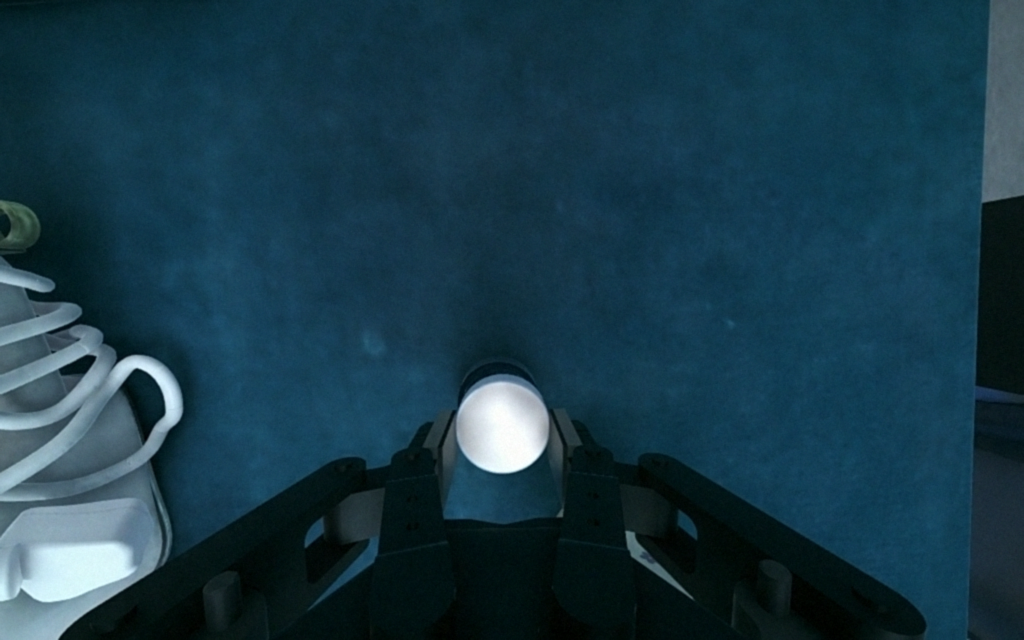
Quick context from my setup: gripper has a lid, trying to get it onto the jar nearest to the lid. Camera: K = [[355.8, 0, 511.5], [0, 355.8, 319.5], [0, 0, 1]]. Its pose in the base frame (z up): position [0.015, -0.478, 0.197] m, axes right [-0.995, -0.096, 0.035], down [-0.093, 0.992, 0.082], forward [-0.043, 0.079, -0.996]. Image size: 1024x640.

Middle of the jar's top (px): [498, 410]
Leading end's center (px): [502, 417]
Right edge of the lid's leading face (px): [547, 417]
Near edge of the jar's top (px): [498, 372]
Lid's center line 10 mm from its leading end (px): [502, 426]
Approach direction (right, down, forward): [-0.04, -0.08, 1.00]
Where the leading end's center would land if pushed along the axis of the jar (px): [502, 411]
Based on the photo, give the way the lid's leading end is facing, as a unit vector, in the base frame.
[-0.01, 0.01, -1.00]
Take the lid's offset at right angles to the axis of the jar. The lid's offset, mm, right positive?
2 mm
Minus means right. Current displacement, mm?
-2 mm
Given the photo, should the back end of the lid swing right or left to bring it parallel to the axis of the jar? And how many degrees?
Right, 1°
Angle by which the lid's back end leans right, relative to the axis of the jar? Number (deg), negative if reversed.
-1
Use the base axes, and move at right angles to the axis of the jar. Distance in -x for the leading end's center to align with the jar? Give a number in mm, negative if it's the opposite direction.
-2
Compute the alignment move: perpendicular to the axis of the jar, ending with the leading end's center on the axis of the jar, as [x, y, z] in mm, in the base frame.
[1.9, -0.2, 0.0]
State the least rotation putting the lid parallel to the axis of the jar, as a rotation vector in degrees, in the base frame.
[0, -1, 0]
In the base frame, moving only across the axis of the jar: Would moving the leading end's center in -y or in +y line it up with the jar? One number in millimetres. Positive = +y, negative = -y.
0
